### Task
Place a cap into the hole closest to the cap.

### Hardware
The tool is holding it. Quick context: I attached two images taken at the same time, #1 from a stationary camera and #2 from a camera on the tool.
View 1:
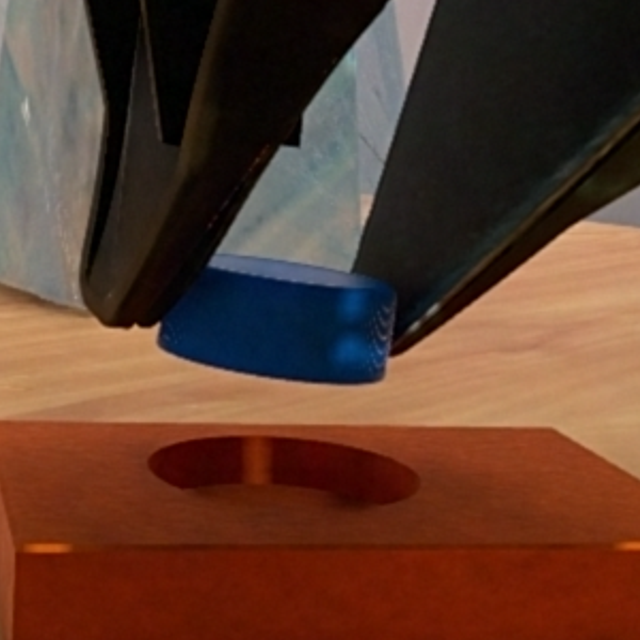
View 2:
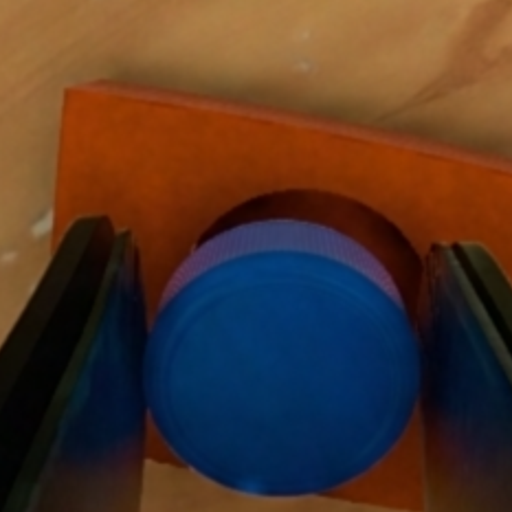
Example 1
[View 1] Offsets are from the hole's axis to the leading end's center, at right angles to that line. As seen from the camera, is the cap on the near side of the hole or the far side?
far
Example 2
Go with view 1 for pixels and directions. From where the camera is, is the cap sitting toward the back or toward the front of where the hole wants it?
back
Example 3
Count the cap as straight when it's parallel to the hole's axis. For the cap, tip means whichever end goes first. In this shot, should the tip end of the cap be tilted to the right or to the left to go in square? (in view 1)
It should be tilted to the right.
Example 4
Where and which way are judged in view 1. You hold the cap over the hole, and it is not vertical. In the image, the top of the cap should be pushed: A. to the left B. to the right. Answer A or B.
A
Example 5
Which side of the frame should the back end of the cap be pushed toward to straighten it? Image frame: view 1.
Left
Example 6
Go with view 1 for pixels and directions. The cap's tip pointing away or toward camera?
toward
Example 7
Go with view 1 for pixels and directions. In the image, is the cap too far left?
Yes
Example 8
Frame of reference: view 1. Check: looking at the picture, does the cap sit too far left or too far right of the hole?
Too far left
